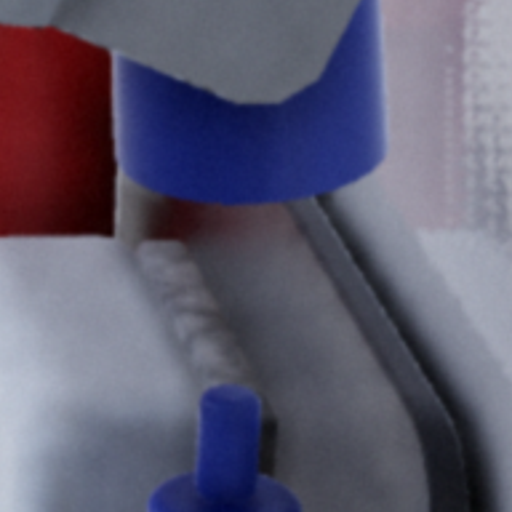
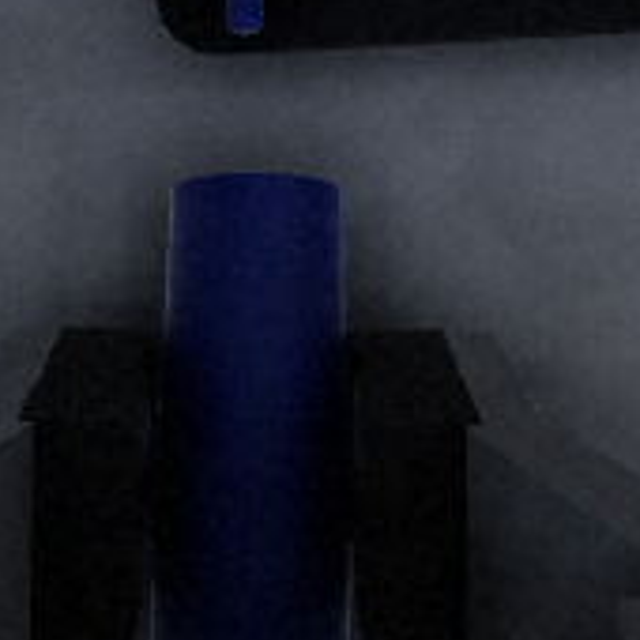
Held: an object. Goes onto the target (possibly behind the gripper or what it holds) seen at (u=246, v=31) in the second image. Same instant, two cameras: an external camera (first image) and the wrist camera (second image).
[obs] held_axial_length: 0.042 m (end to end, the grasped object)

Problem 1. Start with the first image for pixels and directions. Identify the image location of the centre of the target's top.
x=231, y=392
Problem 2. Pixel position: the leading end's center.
x=252, y=146
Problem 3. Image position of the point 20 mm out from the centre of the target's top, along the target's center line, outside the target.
x=248, y=122
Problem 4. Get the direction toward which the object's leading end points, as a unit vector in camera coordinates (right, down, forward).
[0.03, 0.93, 0.37]
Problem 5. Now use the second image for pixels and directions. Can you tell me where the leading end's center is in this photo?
x=256, y=192
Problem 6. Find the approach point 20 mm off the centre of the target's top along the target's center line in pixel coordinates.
x=254, y=210
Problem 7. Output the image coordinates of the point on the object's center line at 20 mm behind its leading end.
x=253, y=407
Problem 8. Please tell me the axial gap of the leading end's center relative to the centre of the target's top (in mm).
18.1 mm
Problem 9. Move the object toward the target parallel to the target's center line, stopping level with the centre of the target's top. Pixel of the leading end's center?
x=248, y=32
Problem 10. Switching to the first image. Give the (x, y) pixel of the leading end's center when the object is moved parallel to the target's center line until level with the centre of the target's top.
x=236, y=390
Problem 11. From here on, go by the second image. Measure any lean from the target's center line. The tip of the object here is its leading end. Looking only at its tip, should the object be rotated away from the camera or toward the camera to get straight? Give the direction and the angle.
Toward the camera, 7°
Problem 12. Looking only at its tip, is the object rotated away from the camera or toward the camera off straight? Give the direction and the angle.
Away from the camera, 7°
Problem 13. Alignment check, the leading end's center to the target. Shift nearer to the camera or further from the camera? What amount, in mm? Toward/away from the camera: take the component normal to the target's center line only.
nearer, 0.5 mm
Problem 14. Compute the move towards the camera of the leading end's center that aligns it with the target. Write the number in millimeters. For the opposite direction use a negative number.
0.5
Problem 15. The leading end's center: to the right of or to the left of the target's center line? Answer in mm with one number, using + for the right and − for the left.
0.3
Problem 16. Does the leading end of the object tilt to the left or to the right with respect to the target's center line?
right
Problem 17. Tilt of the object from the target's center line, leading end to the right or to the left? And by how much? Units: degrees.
right, 4 degrees
